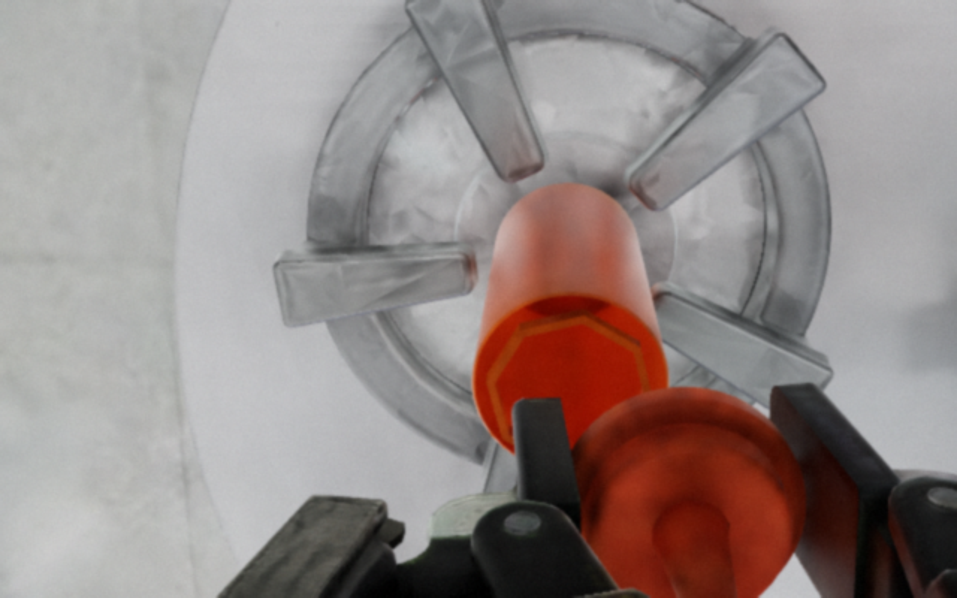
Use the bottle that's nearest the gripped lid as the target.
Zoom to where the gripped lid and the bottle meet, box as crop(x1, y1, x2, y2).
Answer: crop(397, 38, 957, 598)
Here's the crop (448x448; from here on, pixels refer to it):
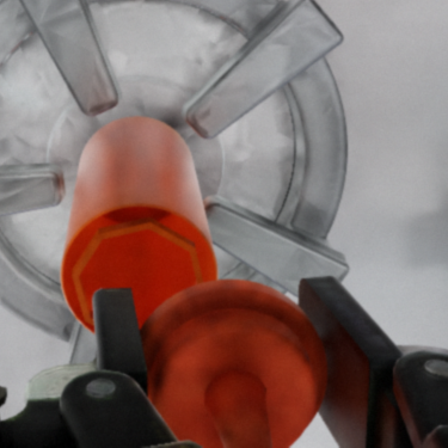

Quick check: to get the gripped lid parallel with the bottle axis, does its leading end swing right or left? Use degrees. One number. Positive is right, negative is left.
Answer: +4

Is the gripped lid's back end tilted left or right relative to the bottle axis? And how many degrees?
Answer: right, 4 degrees

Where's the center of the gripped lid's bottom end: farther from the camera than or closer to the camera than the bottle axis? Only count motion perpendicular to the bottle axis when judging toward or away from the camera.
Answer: farther

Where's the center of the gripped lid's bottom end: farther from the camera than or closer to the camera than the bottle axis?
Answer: farther

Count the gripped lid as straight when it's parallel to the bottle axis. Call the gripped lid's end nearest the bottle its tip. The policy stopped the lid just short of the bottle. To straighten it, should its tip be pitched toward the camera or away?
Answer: Its tip should be pitched toward the camera.

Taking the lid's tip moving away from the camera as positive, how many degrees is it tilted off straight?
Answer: 2°
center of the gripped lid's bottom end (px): (224, 366)
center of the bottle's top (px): (139, 285)
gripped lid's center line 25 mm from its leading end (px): (253, 439)
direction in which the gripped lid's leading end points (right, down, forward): [0.00, -0.28, 0.96]
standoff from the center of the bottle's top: 31.7 mm
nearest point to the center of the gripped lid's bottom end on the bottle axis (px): (143, 356)
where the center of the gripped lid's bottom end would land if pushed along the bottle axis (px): (207, 293)
